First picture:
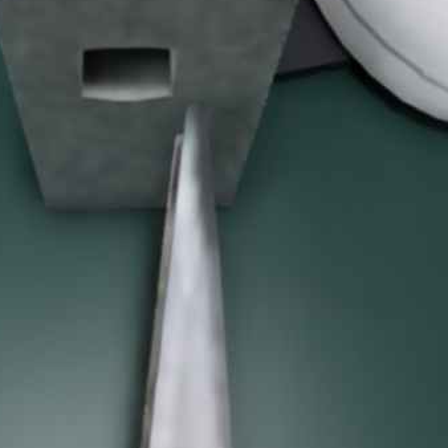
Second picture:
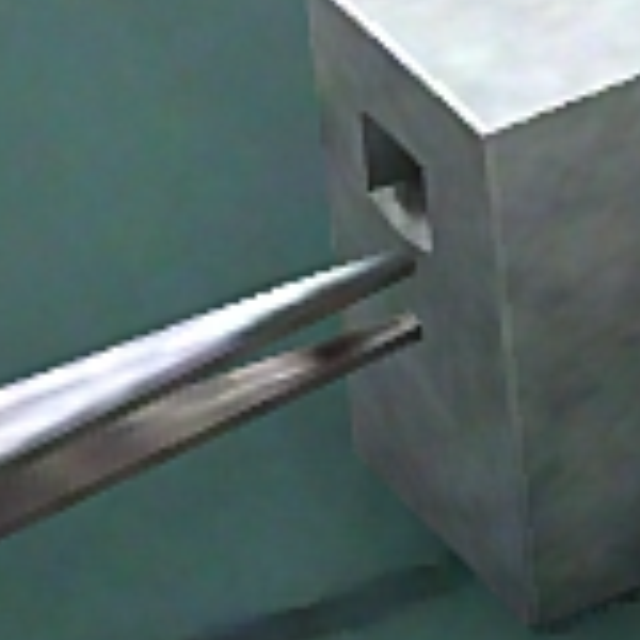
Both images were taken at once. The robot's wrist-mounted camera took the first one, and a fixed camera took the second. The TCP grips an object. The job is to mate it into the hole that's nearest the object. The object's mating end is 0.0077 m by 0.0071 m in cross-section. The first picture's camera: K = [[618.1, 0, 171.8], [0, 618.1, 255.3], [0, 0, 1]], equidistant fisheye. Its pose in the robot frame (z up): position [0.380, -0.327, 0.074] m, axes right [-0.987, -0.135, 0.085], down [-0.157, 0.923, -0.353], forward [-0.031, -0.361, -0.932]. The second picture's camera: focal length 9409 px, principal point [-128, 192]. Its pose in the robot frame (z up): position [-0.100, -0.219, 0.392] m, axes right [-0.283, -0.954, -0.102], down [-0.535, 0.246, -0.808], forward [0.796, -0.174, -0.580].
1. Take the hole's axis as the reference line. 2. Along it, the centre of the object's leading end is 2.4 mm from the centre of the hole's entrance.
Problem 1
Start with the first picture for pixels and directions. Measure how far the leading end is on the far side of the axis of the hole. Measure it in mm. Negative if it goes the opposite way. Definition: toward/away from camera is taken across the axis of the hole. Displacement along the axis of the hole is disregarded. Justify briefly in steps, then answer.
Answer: The first picture: leading end at [190, 123], hole at [126, 75]
The second picture: leading end at [414, 292], hole at [395, 184]
Let g be the gap along the axis, d the offset away from the first picture's camera, and s the offset to the right in the first picture
s ≈ 5.6 mm
In the first picture it looks 4.5 mm out along the axis: 0.8 g + 0.6 d - 0.04 s = 4.5
In the second picture it looks 7.0 mm across the axis (down is positive): 0.83 d + 0.55 s = 7.0
Solving: g = 2.4 mm, d = 4.7 mm
Answer: 4.7
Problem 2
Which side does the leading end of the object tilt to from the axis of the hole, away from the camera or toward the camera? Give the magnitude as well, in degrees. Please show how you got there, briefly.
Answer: Leading end at [190, 123]
20 mm back along its center line: [186, 334]
If it were straight, that would be at [203, 331]
The difference has a component of 4.2 px away from the camera
At about 2.79 px/mm, that's 4.2 / 2.79 = 1.5 mm
Its tail end leans asin(1.5 / 20) = 4° that way, so its leading end points toward the camera
Answer: Toward, 4 deg
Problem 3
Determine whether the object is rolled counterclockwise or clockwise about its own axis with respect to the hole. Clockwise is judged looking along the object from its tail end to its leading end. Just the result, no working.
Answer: Clockwise
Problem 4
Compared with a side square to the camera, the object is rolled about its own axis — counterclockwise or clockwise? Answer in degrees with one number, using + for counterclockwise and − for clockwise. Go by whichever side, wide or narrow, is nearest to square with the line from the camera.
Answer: -11
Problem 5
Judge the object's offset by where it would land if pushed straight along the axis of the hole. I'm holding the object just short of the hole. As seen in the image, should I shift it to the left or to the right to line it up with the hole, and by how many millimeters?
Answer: To the left, 5.6 mm
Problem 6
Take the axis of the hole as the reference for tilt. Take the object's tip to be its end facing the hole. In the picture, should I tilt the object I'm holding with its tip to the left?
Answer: Yes
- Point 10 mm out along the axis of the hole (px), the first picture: [127, 172]
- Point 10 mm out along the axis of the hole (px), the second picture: [263, 235]
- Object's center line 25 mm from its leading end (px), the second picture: [72, 435]
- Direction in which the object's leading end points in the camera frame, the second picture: [0.90, -0.37, 0.22]
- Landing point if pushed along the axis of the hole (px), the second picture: [445, 279]
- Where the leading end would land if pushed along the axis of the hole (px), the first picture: [188, 102]
